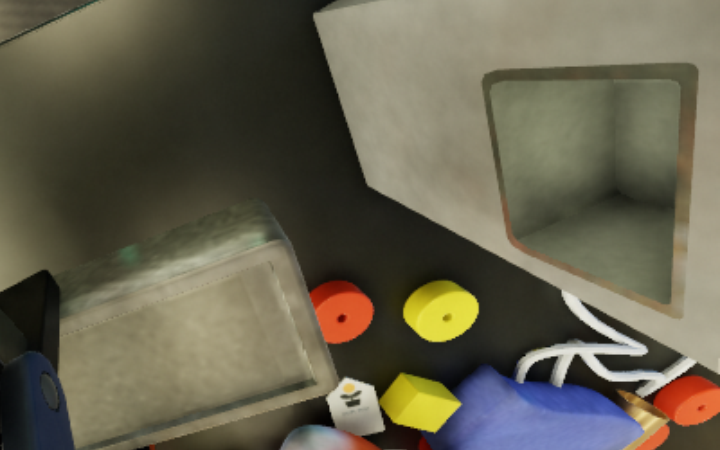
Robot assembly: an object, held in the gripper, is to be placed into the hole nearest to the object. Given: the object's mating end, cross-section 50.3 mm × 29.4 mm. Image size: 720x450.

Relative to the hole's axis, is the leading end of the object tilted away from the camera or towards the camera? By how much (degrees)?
towards, 2.6°
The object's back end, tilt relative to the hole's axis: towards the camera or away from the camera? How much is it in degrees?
away, 2.6°
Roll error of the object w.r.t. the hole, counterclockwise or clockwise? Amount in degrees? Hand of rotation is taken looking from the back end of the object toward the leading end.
counterclockwise, 0.9°
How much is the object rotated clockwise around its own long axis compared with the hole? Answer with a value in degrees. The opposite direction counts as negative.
-0.9
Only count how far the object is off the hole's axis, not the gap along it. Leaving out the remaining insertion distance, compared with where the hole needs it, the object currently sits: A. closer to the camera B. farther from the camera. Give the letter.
B
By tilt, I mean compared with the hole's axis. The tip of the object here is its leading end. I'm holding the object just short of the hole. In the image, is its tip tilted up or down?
Down
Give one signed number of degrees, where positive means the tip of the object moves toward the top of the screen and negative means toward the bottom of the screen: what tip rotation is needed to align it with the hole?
7.6
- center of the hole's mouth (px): (571, 184)
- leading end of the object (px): (300, 286)
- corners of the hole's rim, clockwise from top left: (486, 71), (680, 81), (670, 314), (513, 239)
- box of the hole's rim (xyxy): [486, 71, 680, 314]
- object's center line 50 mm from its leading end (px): (125, 340)
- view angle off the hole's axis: 53.4°
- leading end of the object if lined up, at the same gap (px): (311, 303)
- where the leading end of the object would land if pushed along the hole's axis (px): (550, 169)
